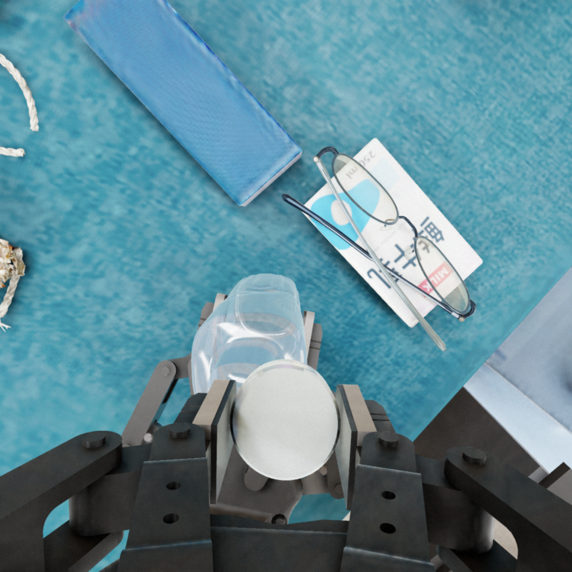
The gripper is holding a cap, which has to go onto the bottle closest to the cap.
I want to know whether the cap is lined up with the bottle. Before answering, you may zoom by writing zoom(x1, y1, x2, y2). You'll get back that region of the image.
zoom(170, 320, 420, 570)
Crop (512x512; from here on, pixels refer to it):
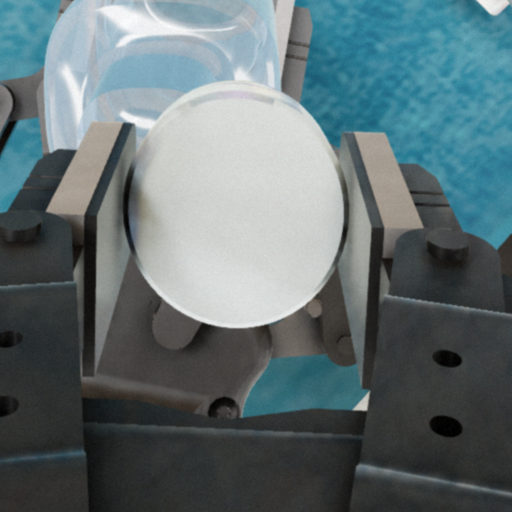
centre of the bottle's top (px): [147, 158]
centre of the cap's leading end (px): [236, 184]
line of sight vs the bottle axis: 23 degrees
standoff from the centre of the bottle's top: 11.1 mm
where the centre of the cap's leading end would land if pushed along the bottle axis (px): [237, 158]
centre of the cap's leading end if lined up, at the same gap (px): [140, 185]
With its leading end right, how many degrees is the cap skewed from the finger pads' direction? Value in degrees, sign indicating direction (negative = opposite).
-1
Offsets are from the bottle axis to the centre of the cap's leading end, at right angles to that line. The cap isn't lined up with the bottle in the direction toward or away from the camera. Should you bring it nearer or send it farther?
Farther
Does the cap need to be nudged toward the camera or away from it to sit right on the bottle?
Away from it
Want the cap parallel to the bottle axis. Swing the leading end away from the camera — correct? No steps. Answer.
no
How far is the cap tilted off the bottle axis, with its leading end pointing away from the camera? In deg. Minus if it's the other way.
12
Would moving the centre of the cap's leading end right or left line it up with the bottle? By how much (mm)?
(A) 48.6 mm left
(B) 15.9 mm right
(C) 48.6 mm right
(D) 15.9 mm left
D
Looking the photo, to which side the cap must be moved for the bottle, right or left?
Left
